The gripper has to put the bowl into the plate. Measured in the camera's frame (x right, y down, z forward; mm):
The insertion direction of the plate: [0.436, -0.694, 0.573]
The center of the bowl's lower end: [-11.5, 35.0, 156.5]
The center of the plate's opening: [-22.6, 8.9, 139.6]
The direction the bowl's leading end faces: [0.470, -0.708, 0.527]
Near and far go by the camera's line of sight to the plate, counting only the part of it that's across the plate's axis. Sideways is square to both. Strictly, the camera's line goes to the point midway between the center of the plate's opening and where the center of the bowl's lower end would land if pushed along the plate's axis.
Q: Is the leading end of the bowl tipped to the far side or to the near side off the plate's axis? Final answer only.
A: Near side

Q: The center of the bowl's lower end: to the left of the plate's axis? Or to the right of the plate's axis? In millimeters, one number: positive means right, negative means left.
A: 23.7

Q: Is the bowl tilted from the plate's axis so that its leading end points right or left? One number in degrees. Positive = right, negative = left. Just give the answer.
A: 1

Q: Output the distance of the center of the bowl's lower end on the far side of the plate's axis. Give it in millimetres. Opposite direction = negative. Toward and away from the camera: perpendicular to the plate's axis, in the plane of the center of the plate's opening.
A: 22.6
